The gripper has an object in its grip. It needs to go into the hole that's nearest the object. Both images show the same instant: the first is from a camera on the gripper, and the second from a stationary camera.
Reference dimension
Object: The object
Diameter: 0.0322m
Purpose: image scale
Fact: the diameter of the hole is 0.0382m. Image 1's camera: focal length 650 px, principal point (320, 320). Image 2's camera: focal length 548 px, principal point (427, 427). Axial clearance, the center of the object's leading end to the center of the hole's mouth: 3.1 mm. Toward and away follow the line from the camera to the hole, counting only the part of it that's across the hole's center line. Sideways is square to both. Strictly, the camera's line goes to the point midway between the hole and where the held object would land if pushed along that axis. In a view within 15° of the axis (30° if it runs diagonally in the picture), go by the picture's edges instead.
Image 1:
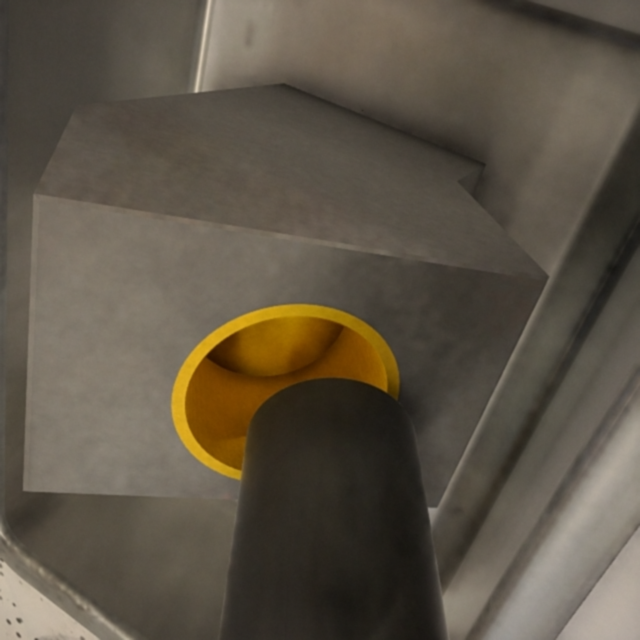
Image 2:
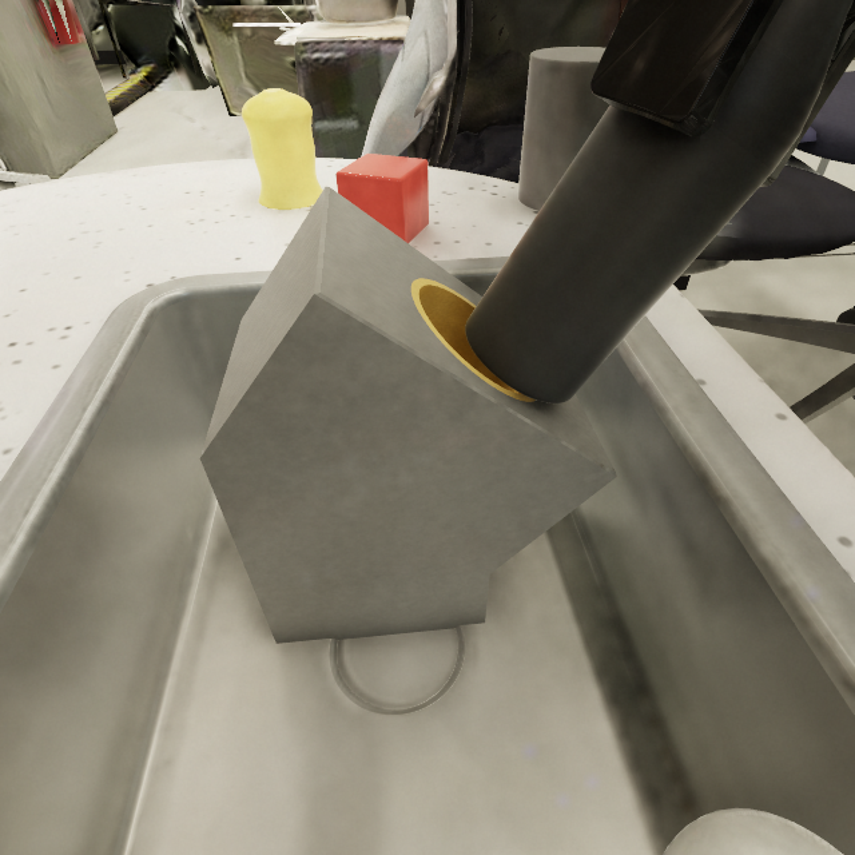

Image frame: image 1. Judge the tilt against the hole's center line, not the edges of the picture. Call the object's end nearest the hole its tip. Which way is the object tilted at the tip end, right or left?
Right
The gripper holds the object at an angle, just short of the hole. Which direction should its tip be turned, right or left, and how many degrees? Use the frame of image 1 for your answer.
Left, 10 degrees
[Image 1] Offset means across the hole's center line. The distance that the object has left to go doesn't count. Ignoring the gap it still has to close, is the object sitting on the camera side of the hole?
No
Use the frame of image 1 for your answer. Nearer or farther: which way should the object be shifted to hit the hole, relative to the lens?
Nearer
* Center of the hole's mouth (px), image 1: (288, 402)
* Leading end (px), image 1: (330, 439)
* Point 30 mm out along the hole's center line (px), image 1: (316, 530)
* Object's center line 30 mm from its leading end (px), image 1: (332, 577)
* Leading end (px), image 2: (518, 359)
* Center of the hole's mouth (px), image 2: (478, 337)
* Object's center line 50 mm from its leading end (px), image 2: (662, 173)
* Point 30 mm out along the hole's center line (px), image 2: (565, 244)
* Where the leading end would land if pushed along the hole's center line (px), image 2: (509, 368)
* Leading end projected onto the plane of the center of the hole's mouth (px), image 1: (327, 429)
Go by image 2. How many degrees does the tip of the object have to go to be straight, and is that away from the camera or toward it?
8°, toward the camera
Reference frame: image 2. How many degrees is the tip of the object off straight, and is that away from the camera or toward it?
8°, away from the camera
